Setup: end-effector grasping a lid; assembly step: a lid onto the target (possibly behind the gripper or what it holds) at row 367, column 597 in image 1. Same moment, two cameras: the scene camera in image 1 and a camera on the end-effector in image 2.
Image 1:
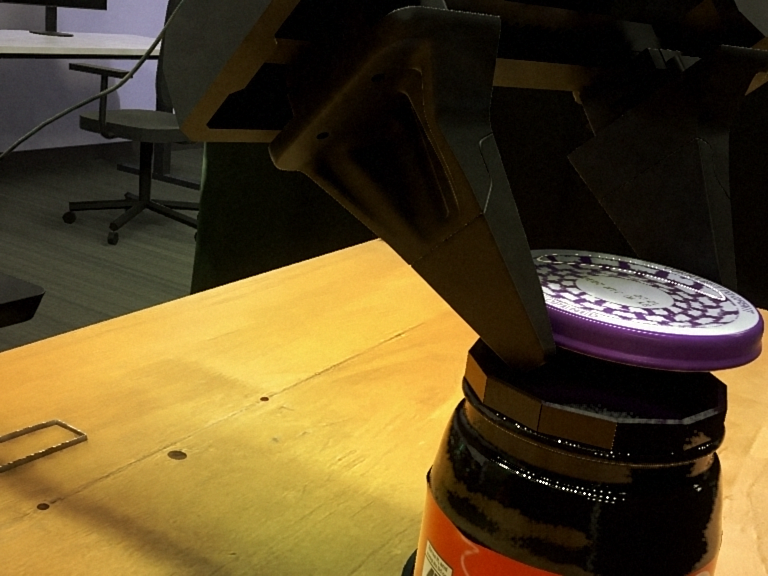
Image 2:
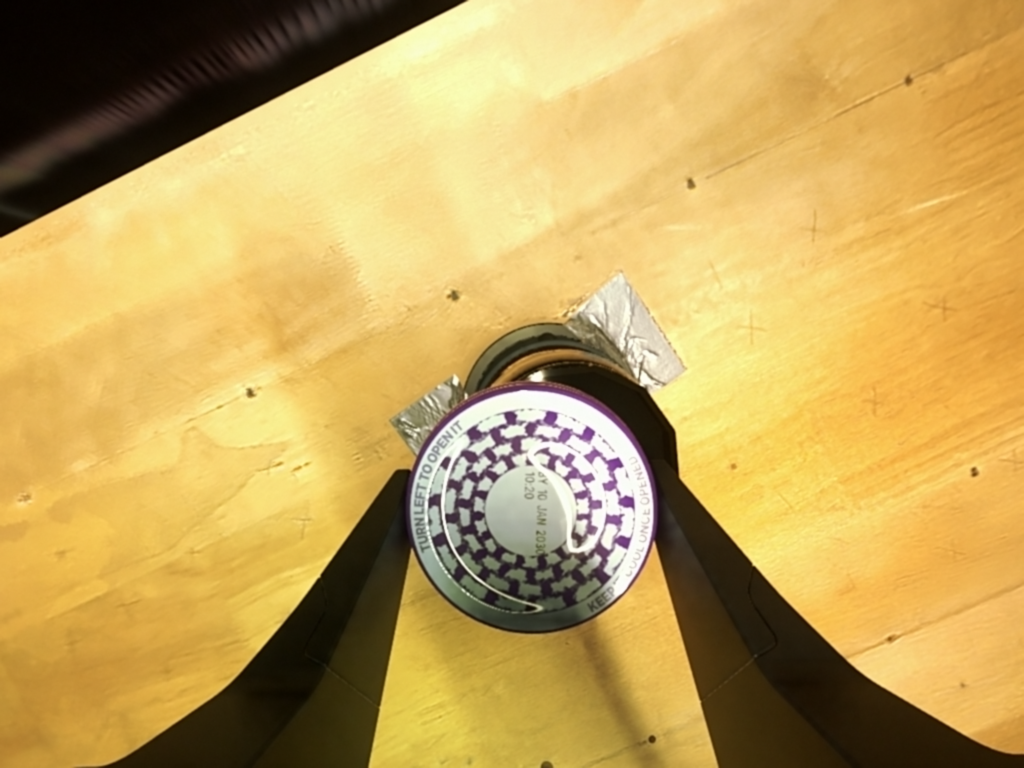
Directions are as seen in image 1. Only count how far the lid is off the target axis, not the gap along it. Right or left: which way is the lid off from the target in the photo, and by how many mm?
Right, 2.7 mm
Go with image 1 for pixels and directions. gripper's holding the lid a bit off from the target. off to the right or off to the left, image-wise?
to the right
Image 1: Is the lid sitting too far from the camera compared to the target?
Yes
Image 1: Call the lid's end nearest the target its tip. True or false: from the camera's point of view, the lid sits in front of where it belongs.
False
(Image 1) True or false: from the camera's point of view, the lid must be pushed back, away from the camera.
False
